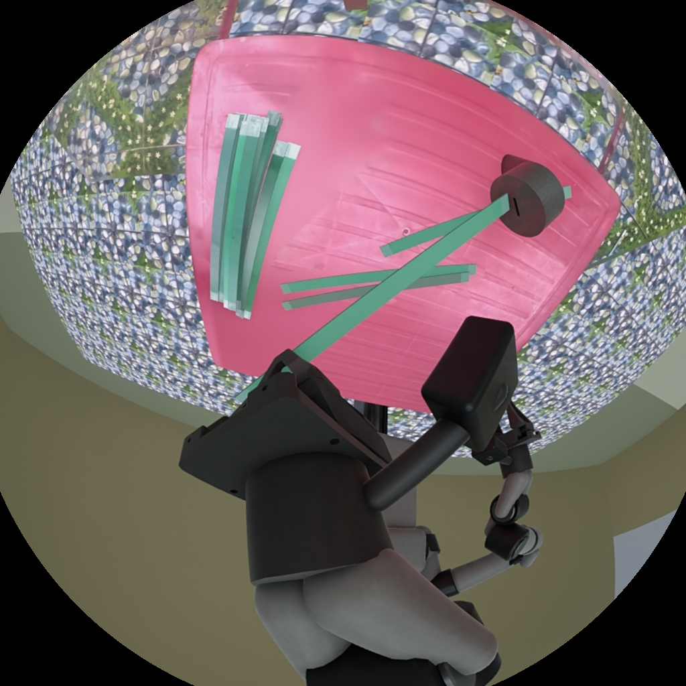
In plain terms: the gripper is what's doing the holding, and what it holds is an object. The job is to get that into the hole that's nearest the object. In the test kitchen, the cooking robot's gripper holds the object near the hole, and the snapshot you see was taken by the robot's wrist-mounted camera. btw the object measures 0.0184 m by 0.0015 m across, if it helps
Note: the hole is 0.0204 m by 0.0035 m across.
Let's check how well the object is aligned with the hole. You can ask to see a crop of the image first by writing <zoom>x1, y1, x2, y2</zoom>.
<zoom>440, 160, 540, 260</zoom>
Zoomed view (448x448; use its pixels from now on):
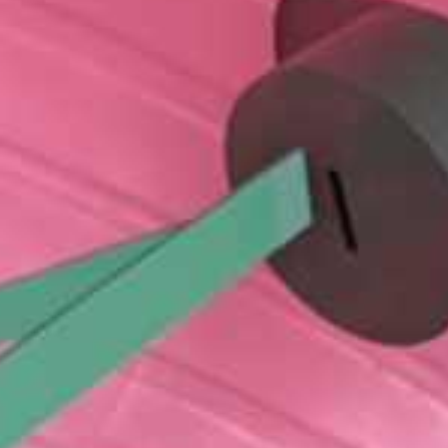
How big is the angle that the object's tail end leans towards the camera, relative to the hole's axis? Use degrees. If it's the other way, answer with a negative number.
+1.0
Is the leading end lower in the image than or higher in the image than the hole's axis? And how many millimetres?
higher, 9.4 mm
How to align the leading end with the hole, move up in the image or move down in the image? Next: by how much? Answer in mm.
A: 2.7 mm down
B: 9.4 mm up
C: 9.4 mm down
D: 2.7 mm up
C
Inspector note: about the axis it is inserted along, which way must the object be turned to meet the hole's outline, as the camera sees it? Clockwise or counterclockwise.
counterclockwise
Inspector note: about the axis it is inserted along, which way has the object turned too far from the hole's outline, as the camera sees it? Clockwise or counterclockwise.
clockwise
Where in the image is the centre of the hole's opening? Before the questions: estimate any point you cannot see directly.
x=343, y=211
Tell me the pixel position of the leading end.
x=303, y=185
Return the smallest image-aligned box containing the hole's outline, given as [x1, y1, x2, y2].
[326, 169, 358, 253]
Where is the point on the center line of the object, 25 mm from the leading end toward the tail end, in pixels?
x=242, y=230
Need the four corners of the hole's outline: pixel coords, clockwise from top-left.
x=326, y=169, x=338, y=170, x=358, y=253, x=346, y=250
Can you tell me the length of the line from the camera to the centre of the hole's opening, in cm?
28.5 cm
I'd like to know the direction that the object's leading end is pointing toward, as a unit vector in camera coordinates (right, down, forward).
[0.79, -0.61, -0.01]
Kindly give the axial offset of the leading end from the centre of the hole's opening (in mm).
8.4 mm
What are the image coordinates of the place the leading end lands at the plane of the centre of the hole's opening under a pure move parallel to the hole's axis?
x=323, y=172
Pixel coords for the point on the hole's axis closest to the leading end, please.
x=324, y=225
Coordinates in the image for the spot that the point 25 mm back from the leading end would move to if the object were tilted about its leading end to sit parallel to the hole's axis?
x=241, y=230
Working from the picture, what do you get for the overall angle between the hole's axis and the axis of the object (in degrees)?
1.0 degrees
